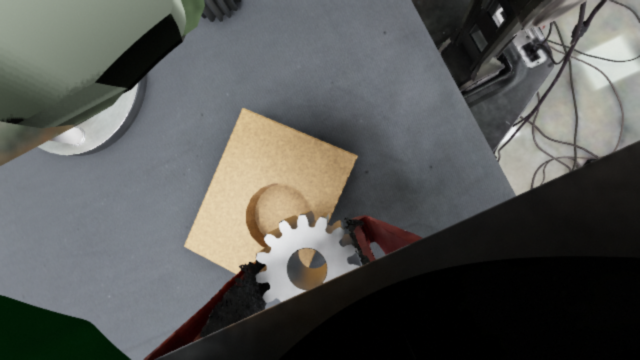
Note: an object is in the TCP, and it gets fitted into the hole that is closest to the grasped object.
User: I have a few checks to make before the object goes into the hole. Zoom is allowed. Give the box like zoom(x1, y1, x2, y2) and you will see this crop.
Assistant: zoom(180, 70, 470, 360)
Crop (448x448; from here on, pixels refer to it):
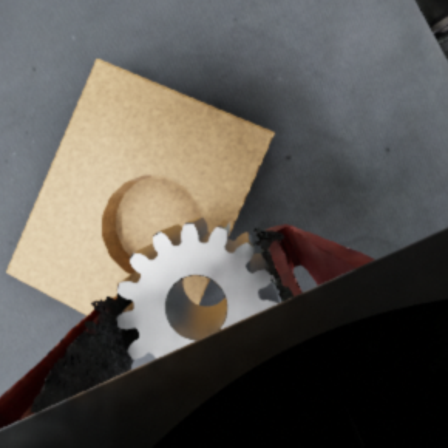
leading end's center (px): (206, 282)
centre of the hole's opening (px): (151, 227)
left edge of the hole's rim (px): (101, 226)
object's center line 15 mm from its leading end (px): (200, 295)
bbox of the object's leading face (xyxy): [144, 217, 271, 348]
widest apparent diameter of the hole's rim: 104 px
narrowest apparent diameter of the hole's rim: 100 px
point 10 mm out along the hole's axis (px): (143, 230)
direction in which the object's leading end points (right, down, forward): [0.07, 0.09, 0.99]
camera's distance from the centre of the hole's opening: 14.7 cm
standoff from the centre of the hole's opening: 32.1 mm
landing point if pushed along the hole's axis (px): (217, 258)
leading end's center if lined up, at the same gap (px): (121, 241)
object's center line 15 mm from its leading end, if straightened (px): (198, 298)

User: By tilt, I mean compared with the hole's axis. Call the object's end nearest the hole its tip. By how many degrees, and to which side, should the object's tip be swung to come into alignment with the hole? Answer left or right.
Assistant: 2 degrees, right

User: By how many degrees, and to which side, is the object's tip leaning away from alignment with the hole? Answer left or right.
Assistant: 2 degrees, left

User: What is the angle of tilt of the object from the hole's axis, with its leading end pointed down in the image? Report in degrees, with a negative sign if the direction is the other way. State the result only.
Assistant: 4

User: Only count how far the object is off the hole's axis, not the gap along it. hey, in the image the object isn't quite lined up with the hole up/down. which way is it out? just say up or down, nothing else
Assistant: down

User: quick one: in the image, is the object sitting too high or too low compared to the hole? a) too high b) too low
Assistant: b
